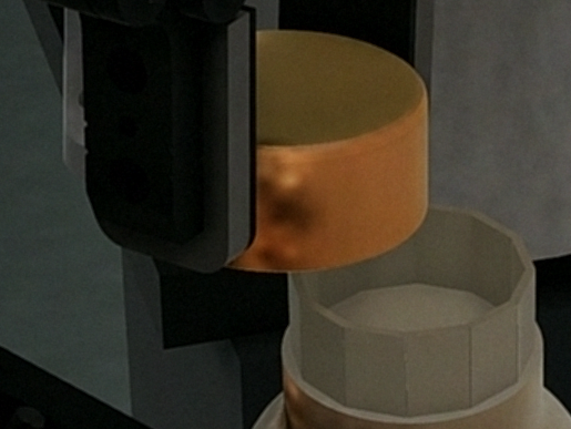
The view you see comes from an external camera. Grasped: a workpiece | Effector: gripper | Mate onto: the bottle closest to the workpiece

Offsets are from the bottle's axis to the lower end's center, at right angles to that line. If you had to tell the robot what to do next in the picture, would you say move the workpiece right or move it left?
I'd say move it right.

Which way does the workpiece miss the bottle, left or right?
left

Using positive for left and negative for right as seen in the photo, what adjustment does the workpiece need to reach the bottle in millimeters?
-18 mm

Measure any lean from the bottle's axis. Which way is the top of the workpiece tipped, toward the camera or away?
away

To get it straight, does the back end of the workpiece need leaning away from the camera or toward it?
Toward the camera

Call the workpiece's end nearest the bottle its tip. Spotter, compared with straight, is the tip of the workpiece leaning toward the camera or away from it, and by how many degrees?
Toward the camera, 5°

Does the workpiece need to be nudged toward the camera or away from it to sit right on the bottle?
Toward it
